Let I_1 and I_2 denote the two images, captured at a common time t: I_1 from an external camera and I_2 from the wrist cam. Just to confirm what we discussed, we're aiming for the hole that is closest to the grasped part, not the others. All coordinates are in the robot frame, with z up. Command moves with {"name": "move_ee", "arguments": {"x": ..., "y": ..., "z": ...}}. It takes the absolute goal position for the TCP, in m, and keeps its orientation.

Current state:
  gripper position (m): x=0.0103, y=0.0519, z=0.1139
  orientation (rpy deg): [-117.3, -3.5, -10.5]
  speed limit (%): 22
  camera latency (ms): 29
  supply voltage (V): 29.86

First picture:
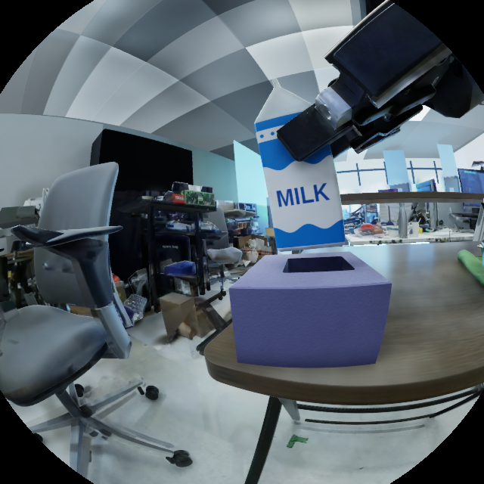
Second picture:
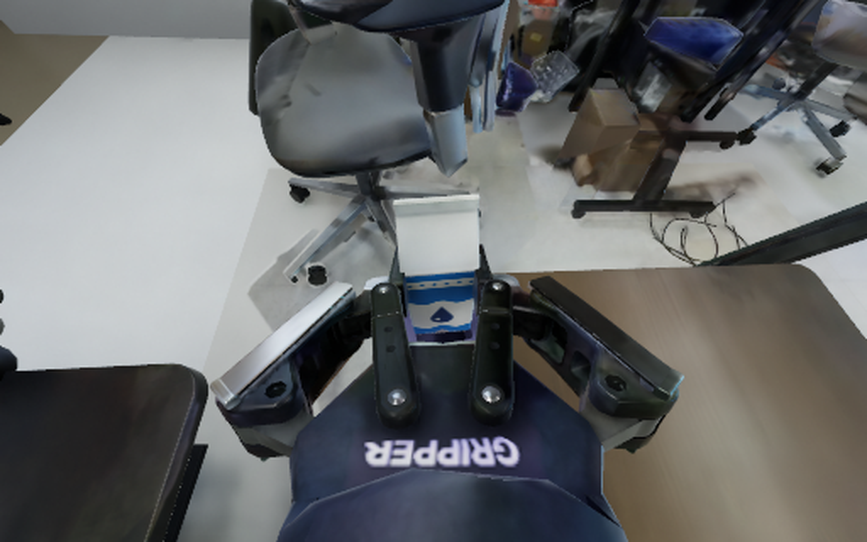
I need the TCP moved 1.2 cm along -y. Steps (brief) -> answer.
Now at x=0.0103, y=0.0519, z=0.1139
Move by x=0.0000, y=-0.0120, z=0.0000
x: 0.0103 + 0.0000 = 0.0103
y: 0.0519 - 0.0120 = 0.0399
z: 0.1139 + 0.0000 = 0.1139
So: {"name": "move_ee", "arguments": {"x": 0.0103, "y": 0.0399, "z": 0.1139}}
